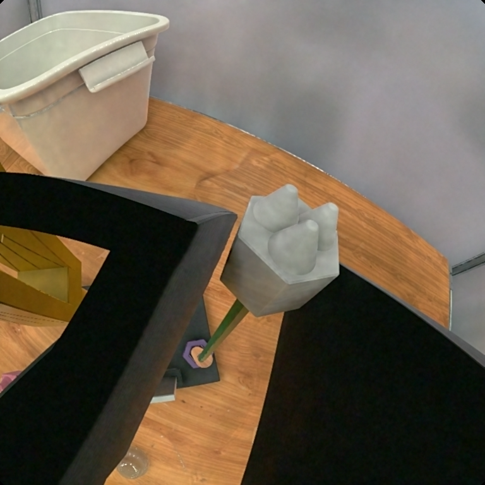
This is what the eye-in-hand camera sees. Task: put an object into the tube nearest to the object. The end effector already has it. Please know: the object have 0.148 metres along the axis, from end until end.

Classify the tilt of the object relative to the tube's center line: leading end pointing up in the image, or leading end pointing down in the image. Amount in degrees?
14° down

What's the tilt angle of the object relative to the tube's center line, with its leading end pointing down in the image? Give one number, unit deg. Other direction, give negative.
14

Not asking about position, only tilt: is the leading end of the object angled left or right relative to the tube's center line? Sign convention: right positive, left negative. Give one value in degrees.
-2

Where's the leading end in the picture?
[200, 359]

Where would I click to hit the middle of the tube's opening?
[203, 359]

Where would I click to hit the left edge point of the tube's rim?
[196, 358]

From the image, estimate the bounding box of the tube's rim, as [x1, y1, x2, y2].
[196, 352, 211, 366]

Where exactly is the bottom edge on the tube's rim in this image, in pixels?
[203, 366]

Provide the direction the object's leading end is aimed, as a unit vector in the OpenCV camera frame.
[-0.27, 0.59, 0.76]

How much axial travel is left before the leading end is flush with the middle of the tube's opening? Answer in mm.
Unclear from nearly end-on: roughly 0 to 16 mm. A look from the side would help.

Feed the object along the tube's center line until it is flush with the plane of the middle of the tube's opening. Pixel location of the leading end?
[200, 359]
